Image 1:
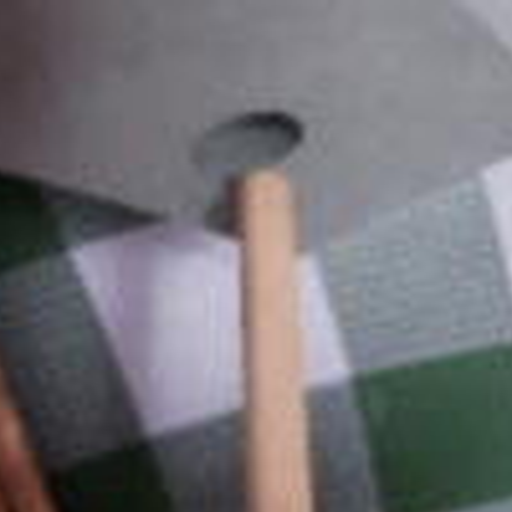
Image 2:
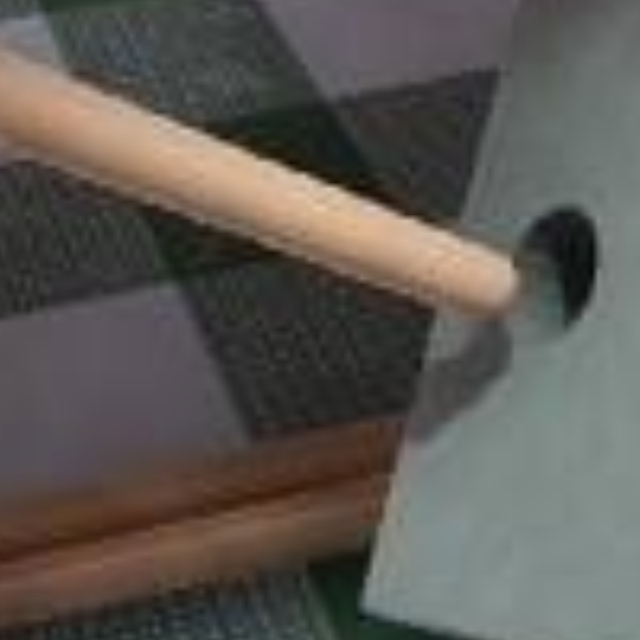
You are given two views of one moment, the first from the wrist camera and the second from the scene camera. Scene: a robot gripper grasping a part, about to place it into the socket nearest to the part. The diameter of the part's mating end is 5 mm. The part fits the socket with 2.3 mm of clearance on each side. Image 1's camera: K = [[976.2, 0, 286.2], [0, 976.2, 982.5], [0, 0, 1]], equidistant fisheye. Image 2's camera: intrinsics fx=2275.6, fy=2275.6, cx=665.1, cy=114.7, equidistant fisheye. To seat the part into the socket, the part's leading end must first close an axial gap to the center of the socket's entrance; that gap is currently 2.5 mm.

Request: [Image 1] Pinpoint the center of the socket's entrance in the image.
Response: (246, 144)

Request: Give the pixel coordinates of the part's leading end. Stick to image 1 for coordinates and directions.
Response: (263, 175)

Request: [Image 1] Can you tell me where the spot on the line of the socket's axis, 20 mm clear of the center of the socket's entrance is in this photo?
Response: (316, 335)

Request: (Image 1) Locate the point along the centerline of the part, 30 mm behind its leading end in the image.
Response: (278, 499)

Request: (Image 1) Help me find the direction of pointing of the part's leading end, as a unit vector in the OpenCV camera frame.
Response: [-0.04, -0.93, -0.35]

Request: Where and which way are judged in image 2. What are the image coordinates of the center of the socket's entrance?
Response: (549, 277)

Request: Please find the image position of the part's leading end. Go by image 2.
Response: (507, 294)

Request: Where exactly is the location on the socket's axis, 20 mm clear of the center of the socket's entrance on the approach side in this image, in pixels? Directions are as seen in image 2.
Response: (295, 180)

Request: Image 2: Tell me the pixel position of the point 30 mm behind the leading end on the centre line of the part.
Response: (70, 126)

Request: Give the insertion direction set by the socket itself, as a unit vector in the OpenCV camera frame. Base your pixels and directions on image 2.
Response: [0.73, 0.33, 0.60]

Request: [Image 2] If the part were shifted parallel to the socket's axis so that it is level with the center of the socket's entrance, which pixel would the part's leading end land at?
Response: (536, 305)

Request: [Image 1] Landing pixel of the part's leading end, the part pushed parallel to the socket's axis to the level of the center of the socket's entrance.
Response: (255, 154)

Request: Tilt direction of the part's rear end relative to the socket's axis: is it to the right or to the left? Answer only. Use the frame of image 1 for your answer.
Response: Left

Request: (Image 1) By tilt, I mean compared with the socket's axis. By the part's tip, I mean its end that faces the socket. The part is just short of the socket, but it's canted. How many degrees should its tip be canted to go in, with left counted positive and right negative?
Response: +14.4°

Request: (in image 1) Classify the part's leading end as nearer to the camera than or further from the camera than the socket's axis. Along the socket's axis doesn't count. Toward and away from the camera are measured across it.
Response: Further

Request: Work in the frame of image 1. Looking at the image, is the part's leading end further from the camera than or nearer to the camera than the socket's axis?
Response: Further

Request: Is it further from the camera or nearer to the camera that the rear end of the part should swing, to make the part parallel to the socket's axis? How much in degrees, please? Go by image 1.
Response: Nearer, 4.1°

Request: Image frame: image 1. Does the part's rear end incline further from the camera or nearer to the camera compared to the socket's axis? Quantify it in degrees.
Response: Further, 4.1°

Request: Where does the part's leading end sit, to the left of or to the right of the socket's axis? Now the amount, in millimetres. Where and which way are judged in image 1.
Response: Right, 0.3 mm
